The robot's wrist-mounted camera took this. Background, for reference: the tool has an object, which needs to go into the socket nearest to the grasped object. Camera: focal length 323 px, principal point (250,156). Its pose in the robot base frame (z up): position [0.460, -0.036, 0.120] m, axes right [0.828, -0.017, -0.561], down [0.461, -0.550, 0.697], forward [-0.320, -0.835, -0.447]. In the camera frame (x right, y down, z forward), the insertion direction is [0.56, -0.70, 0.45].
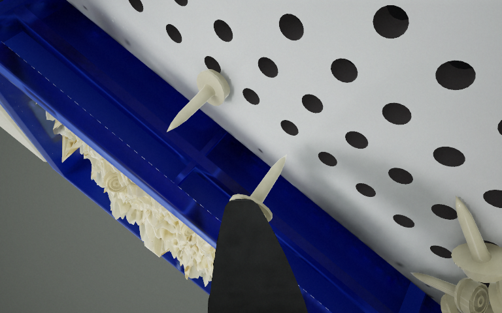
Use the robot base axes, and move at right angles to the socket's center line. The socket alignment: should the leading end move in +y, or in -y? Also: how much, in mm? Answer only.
+y, 1.4 mm
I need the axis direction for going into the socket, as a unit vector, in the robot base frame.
[0.00, 0.00, -1.00]
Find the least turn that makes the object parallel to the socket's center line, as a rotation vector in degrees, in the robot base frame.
[1, -2, 0]
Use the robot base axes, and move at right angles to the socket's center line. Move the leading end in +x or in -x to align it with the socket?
-x
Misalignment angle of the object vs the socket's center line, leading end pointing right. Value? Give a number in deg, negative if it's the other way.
-2.1
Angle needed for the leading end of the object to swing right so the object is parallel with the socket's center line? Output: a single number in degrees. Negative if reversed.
+2.1
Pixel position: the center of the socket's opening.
(289,127)
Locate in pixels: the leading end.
(287,154)
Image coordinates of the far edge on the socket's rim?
(286,132)
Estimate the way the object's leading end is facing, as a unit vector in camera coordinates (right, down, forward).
[0.52, -0.71, 0.48]
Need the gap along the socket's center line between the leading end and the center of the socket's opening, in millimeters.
13.2 mm
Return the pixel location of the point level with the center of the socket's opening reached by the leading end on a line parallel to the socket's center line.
(300,135)
